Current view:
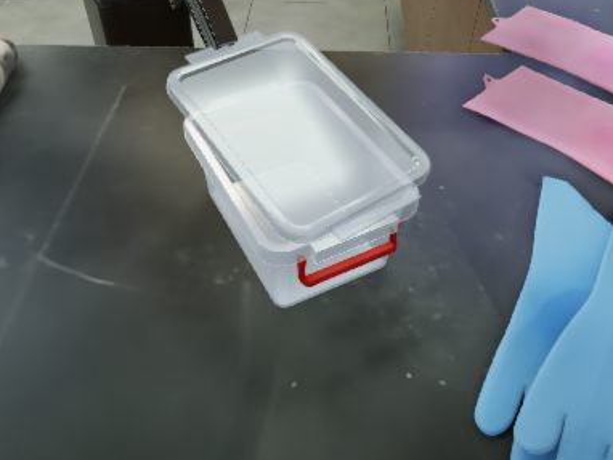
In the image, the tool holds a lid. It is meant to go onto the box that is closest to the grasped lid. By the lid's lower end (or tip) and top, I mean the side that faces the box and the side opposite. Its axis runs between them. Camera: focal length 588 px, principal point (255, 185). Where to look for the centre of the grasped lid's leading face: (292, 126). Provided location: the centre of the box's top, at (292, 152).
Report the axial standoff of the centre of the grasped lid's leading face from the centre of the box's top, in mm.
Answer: 26.9

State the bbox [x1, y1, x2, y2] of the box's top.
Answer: [174, 71, 437, 269]

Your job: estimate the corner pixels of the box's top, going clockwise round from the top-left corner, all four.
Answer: (174, 110), (304, 71), (437, 204), (273, 269)

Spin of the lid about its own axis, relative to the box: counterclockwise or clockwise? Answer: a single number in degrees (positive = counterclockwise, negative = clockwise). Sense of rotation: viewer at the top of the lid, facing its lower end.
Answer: 8.5

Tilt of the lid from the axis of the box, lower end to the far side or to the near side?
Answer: Far side

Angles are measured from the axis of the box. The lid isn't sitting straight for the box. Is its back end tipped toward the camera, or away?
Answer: Toward

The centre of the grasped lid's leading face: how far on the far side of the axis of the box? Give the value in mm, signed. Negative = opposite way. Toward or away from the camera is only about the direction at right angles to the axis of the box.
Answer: 2.4

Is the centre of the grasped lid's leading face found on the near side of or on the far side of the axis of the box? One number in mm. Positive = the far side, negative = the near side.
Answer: 2.4

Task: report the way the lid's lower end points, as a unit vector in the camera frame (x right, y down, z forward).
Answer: [-0.07, 0.61, 0.79]

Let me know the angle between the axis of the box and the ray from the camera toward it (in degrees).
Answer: 49.6

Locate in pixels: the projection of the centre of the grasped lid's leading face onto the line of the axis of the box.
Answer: (292, 127)
